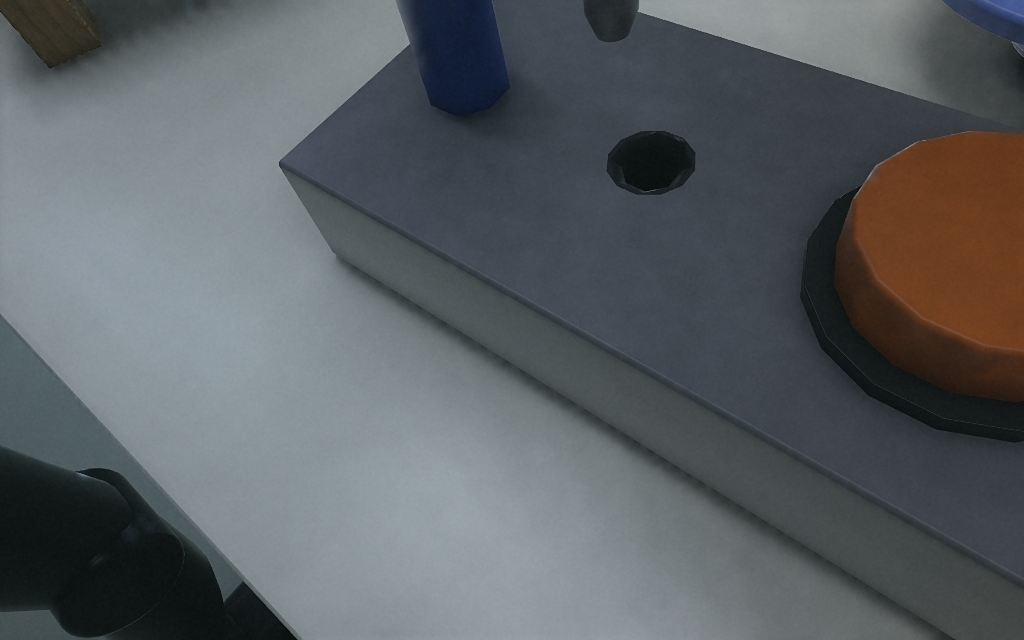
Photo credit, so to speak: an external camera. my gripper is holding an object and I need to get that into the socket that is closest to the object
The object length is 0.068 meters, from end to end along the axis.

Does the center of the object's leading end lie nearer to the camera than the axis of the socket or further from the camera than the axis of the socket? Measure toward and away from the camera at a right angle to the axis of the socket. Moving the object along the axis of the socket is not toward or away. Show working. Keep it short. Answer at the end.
Leading end at [612, 34], socket at [650, 161]
Gap along the axis ≈ 23.1 mm
Pushed straight in, it lands at [619, 146]
Its miss has a component of 17.4 px further from the camera
Scale that way ≈ 4.15 px/mm
Offset = 17.4 / 4.15 = 4.2 mm
So: further
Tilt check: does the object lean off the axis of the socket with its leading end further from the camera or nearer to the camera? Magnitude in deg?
nearer, 7°
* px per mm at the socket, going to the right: 5.9
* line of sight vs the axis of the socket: 44°
